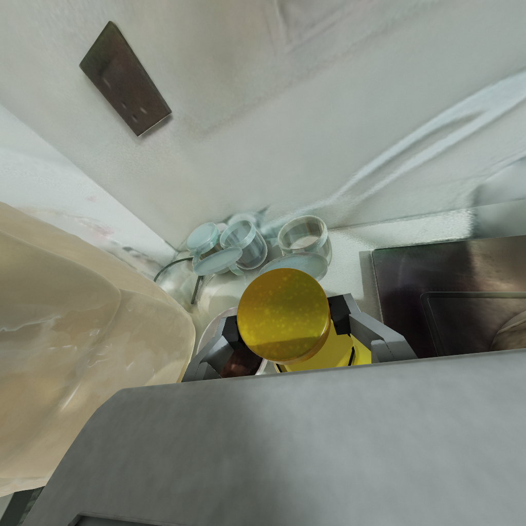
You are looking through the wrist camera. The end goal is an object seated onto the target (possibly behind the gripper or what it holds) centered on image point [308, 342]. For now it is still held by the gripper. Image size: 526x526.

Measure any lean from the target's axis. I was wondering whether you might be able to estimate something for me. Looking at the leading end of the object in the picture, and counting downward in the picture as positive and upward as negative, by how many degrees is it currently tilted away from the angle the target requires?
-4°
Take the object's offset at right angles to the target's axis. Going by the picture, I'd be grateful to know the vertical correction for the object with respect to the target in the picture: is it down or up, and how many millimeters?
Down, 17.2 mm
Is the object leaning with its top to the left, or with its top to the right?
Top to the right
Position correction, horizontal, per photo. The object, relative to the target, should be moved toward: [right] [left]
Right
